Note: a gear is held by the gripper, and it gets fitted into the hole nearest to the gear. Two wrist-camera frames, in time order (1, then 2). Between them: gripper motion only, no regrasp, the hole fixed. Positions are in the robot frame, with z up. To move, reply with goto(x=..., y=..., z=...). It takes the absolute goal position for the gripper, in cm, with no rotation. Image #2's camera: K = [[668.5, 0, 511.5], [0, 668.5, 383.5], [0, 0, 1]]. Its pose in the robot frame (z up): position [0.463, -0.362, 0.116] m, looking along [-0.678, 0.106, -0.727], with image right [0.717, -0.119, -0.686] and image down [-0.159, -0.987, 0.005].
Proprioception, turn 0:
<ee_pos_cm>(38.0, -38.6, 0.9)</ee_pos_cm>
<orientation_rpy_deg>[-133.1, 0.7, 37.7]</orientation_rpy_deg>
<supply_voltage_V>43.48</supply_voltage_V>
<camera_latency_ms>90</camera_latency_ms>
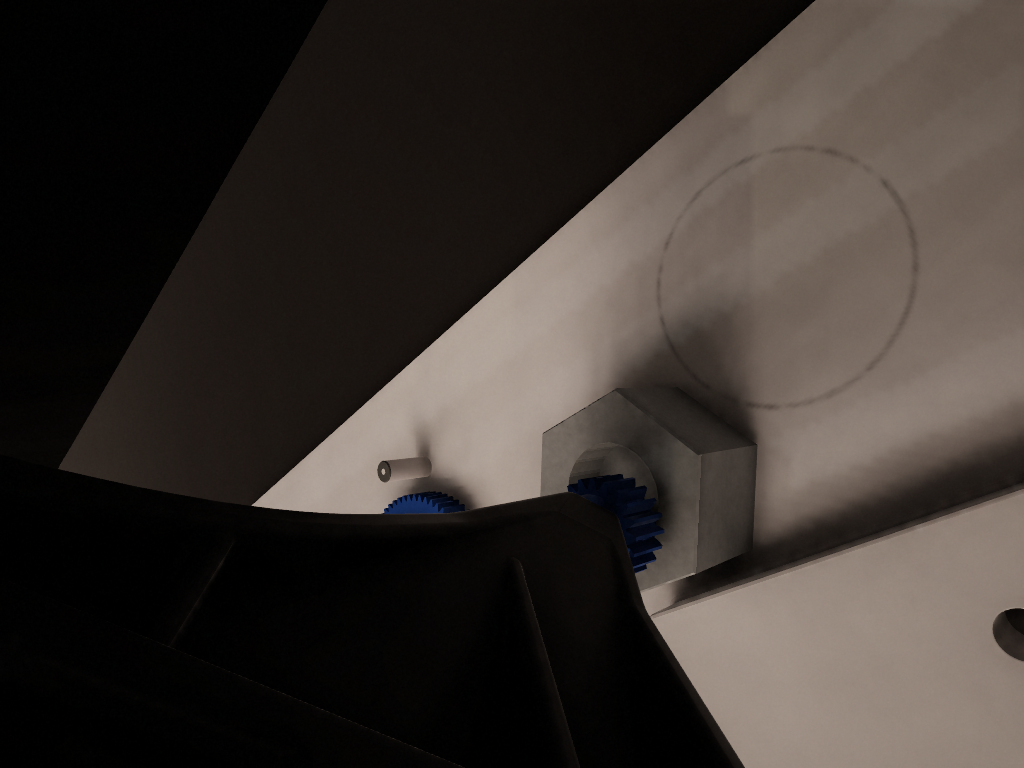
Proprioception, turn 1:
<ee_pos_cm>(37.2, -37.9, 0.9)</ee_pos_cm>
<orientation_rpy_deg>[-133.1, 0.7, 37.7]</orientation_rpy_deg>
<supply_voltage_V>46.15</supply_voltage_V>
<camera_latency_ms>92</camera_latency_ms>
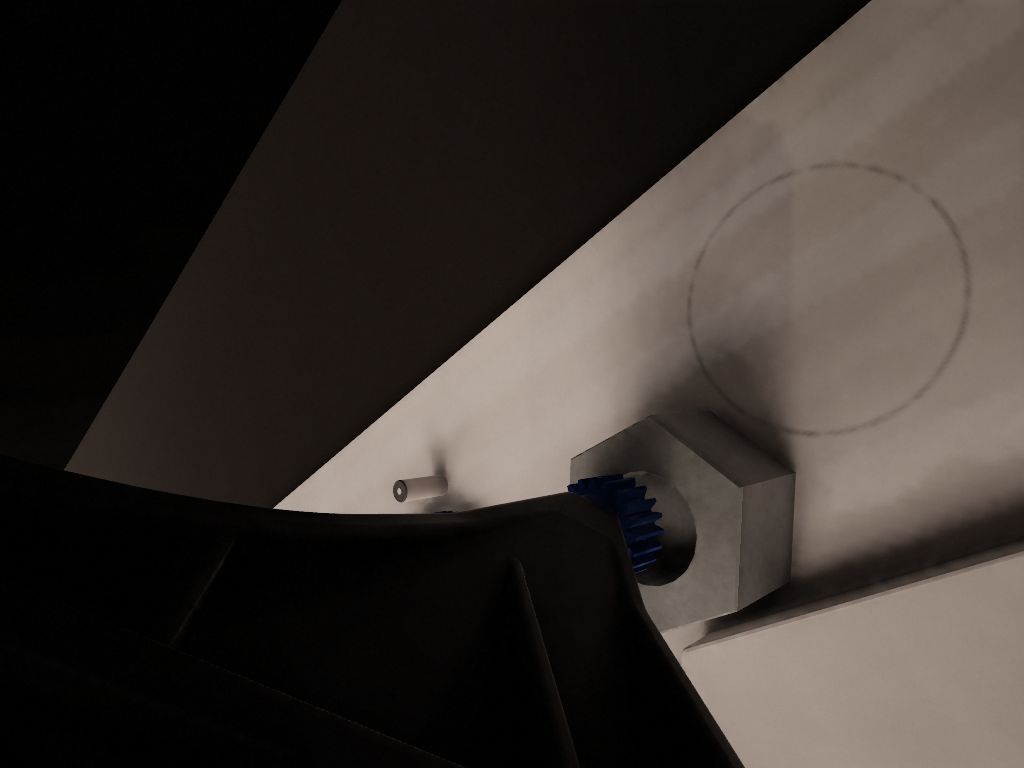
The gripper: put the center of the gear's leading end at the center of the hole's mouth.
goto(x=37.5, y=-38.1, z=0.5)
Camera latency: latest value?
92 ms
